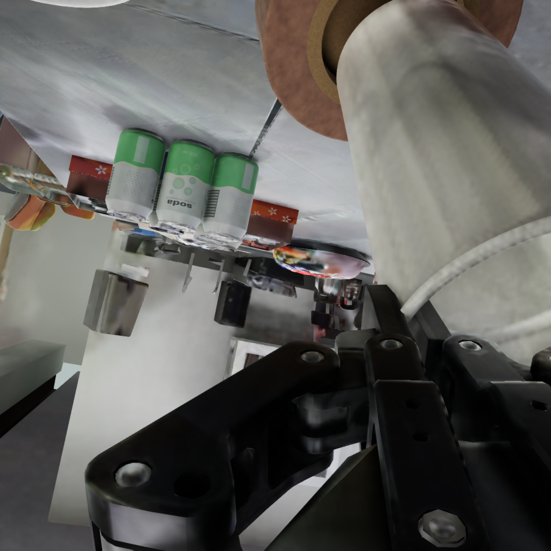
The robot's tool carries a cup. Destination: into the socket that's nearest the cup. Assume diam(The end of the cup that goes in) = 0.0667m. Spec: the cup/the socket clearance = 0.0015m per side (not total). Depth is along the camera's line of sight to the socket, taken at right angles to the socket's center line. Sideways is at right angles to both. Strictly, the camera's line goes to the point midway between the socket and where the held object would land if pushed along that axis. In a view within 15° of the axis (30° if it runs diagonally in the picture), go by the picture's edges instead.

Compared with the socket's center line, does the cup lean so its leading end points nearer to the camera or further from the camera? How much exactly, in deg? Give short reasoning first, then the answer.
If it were straight, the cup would be seen about 37° from end-on
It's seen about 35° from end-on
Its rear end leans 37 - 35 = 2° nearer to the camera, so its leading end points further from the camera
Answer: 2 degrees further
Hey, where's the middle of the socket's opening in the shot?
[392, 38]
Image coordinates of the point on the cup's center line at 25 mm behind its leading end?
[421, 94]
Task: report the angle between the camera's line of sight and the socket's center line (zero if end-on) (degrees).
35
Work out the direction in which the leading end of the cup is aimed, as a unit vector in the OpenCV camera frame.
[-0.12, -0.76, 0.64]
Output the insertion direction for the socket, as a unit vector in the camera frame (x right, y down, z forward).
[-0.14, -0.78, 0.60]
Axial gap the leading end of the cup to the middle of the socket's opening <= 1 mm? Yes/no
No
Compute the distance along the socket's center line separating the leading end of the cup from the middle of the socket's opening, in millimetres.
23.2
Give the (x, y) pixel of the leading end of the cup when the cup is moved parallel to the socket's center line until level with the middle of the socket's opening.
[392, 38]
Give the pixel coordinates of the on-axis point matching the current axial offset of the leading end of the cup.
[406, 64]
